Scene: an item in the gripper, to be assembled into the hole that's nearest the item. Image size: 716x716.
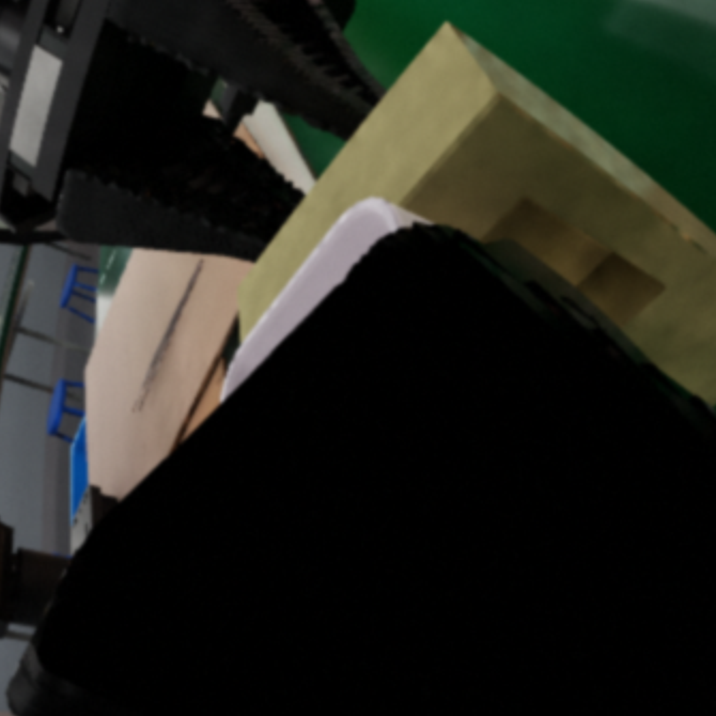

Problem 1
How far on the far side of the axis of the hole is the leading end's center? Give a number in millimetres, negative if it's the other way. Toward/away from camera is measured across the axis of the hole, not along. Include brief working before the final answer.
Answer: Leading end at [400, 326], hole at [514, 332]
Gap along the axis ≈ 3.9 mm
Pushed straight in, it lands at [395, 308]
Its miss has a component of 65.0 px to the near side
Scale that way ≈ 3.64 px/mm
Offset = 65.0 / 3.64 = 17.9 mm
Answer: -17.9
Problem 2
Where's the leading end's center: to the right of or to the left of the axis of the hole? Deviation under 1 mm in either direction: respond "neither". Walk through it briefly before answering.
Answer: Leading end at [400, 326], hole at [514, 332]
Gap along the axis ≈ 3.9 mm
Pushed straight in, it lands at [395, 308]
Its miss has a component of 102.9 px left
Scale that way ≈ 5.87 px/mm
Offset = 102.9 / 5.87 = 17.5 mm
Answer: Left
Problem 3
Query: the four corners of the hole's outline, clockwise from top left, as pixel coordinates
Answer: [523, 195], [668, 287], [507, 423], [343, 379]
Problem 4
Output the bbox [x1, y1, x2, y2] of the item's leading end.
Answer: [227, 192, 563, 415]
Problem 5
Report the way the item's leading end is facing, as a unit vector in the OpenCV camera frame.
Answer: [-0.24, -0.68, 0.69]
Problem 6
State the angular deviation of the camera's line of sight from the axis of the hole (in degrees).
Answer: 54°
